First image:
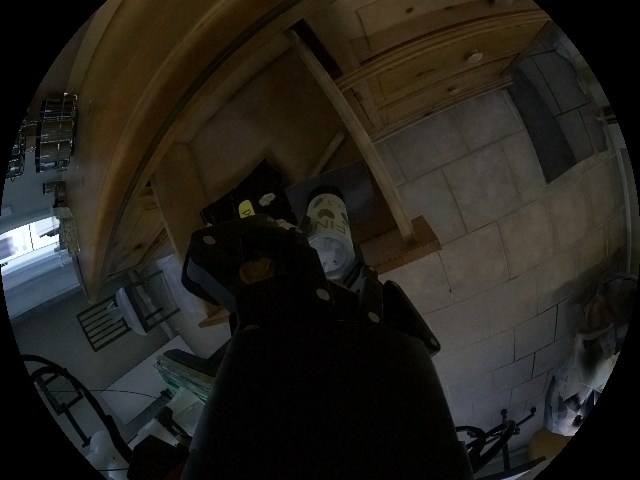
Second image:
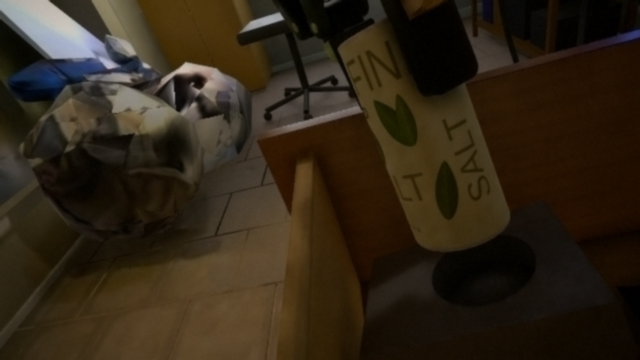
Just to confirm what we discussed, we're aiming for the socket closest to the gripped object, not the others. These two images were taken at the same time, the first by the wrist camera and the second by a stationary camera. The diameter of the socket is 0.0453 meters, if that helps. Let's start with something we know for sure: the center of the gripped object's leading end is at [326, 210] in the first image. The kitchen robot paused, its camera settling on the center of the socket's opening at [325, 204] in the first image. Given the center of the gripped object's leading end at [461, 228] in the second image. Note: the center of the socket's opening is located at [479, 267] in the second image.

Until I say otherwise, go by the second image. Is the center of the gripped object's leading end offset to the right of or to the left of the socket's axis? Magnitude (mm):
0.9 mm right
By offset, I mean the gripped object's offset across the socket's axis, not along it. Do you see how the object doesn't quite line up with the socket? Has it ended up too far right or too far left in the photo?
It's ended up too far right.
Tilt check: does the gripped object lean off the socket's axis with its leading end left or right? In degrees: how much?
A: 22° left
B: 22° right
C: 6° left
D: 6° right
C
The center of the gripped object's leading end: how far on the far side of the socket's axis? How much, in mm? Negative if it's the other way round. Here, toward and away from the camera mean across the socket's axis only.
2.7
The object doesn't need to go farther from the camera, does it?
No, it doesn't.
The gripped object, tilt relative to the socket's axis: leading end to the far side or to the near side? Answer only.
near side
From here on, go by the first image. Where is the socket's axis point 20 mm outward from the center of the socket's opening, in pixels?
[326, 208]
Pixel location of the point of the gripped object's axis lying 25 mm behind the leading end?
[326, 220]
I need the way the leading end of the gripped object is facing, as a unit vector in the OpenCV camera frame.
[0.03, -0.48, 0.88]
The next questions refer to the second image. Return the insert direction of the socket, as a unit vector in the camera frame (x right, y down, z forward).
[0.52, 0.81, 0.26]
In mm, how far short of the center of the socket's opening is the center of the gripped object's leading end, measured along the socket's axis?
20.2 mm
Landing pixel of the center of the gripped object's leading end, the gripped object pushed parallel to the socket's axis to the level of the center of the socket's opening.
[479, 262]
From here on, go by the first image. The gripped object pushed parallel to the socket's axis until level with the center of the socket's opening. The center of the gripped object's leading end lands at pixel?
[326, 207]
